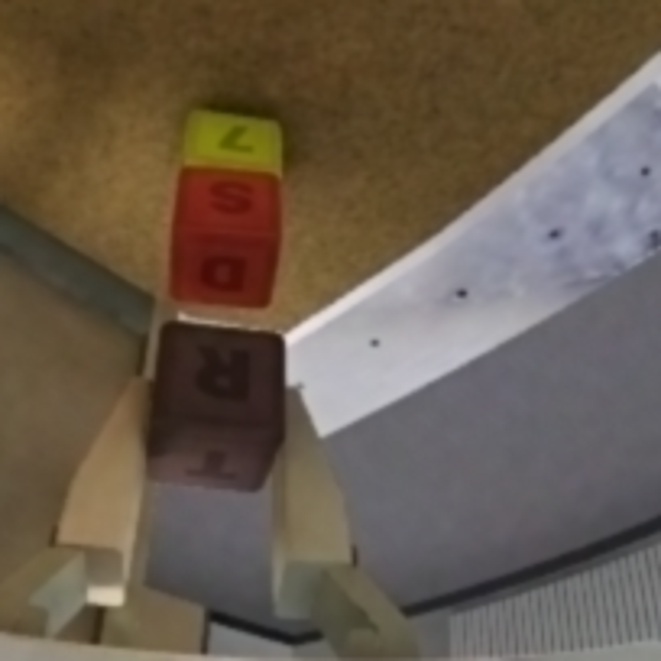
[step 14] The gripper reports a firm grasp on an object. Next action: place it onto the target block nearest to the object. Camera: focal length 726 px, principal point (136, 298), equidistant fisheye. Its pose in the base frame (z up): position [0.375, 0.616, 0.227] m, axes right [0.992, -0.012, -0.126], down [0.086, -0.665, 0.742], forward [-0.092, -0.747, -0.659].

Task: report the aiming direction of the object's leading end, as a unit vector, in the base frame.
[-0.01, 0.03, -1.00]

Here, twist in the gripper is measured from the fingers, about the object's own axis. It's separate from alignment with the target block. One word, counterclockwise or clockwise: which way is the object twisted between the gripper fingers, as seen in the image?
clockwise

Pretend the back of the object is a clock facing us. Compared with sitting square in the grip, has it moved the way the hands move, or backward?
It has moved the way the hands move, 5°.

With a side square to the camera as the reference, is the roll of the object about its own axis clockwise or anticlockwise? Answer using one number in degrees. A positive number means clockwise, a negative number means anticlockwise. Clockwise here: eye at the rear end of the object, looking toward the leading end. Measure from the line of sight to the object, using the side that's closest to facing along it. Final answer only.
+6

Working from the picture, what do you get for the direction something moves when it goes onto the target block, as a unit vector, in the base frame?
[0.00, 0.00, -1.00]

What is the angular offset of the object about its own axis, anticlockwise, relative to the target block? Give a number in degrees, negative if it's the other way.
-3

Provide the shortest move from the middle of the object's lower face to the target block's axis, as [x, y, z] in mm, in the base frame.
[0.2, 0.2, 0.0]

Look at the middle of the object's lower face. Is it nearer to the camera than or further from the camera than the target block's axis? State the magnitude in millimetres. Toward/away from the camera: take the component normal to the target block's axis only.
further, 0.2 mm

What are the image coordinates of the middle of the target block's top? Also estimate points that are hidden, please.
(223, 274)

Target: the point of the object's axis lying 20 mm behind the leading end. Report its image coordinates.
(213, 417)

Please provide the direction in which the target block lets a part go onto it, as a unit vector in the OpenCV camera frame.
[0.13, -0.74, 0.66]

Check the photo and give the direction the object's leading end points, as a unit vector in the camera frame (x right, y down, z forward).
[0.11, -0.76, 0.64]

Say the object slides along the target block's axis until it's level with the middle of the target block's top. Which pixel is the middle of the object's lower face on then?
(222, 275)

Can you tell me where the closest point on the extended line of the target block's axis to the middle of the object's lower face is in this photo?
(217, 357)
